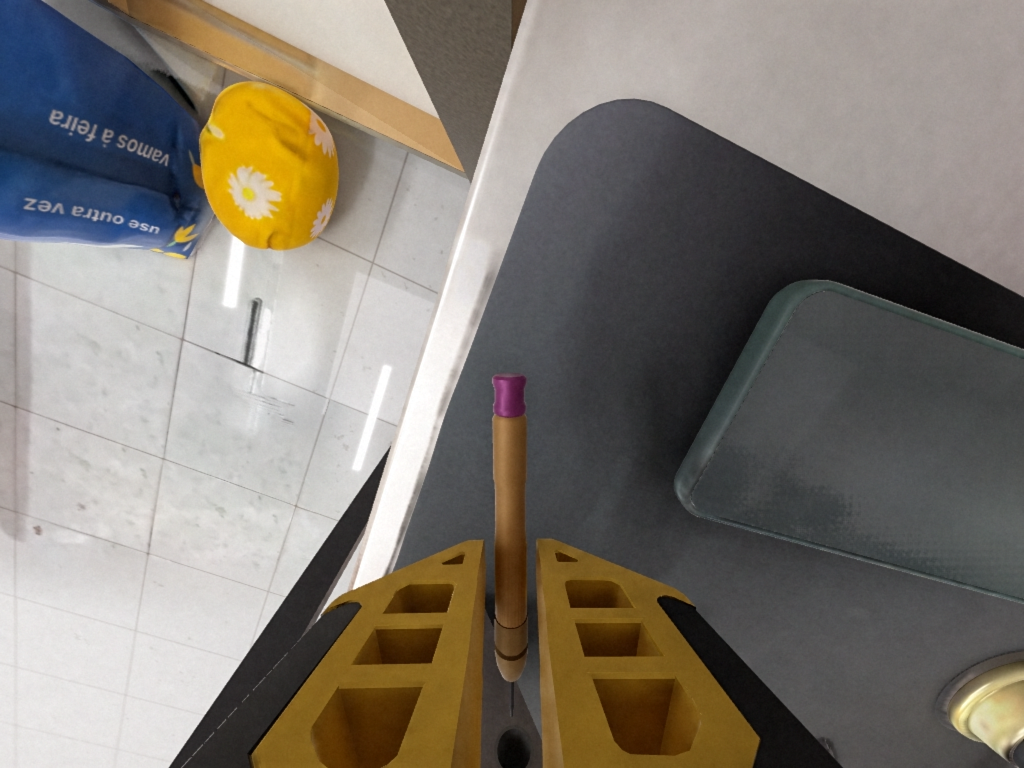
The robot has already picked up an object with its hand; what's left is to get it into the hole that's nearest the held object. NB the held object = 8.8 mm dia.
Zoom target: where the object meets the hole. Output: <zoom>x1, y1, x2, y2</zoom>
<zoom>420, 588, 600, 768</zoom>
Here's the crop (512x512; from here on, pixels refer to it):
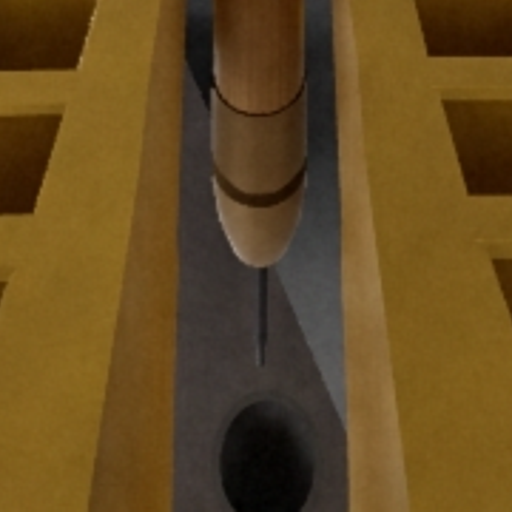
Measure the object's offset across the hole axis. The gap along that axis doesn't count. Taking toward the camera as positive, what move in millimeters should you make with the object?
0.6 mm
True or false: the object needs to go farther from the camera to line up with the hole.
False
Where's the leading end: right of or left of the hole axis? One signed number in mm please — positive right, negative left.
-0.5
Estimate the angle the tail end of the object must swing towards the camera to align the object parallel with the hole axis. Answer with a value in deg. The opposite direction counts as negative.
8
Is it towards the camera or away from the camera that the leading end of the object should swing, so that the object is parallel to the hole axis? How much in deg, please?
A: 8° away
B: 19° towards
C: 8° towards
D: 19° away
A
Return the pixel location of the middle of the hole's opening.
[267, 461]
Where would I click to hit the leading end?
[260, 363]
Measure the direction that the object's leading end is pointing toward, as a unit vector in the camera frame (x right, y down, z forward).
[0.01, 0.98, 0.18]
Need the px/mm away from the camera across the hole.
13.2
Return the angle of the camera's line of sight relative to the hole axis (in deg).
24
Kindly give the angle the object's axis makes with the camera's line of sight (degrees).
35
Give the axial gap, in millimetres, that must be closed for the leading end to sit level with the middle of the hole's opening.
14.6 mm
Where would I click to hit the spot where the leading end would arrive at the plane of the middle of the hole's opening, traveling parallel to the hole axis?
[262, 453]
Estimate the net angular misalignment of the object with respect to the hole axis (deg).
8
